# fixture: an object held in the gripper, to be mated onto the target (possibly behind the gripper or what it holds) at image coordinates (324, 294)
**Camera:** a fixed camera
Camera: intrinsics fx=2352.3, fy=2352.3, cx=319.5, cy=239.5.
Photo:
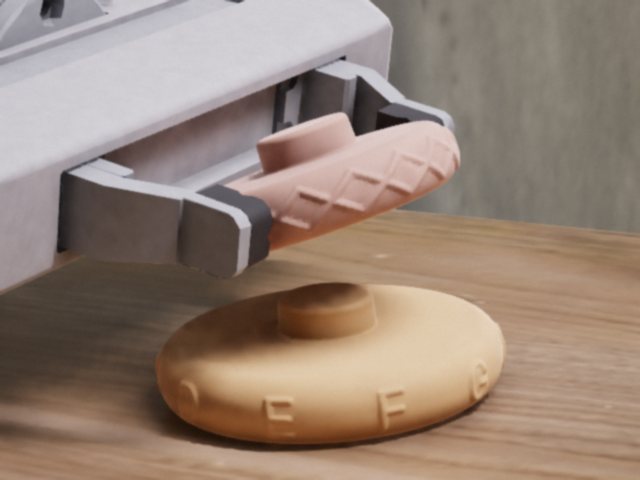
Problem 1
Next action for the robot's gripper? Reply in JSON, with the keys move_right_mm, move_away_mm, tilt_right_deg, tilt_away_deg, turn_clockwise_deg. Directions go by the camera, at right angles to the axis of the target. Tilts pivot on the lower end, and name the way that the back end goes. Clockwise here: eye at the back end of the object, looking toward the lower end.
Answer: {"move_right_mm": -3.5, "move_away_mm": -5.4, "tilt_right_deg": 15, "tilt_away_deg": -9, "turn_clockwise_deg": 0}
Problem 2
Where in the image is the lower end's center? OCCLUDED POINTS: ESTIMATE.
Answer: (332, 219)
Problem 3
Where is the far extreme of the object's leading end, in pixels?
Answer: (335, 204)
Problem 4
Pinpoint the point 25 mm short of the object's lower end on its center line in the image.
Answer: (301, 131)
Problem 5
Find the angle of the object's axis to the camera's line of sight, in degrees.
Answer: 84°
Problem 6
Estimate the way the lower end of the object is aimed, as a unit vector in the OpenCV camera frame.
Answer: [0.33, 0.94, 0.11]
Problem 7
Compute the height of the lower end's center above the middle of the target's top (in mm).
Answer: 19.5 mm
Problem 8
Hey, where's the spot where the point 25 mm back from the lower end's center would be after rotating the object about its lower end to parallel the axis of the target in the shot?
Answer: (325, 128)
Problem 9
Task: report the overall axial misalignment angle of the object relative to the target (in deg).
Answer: 17°
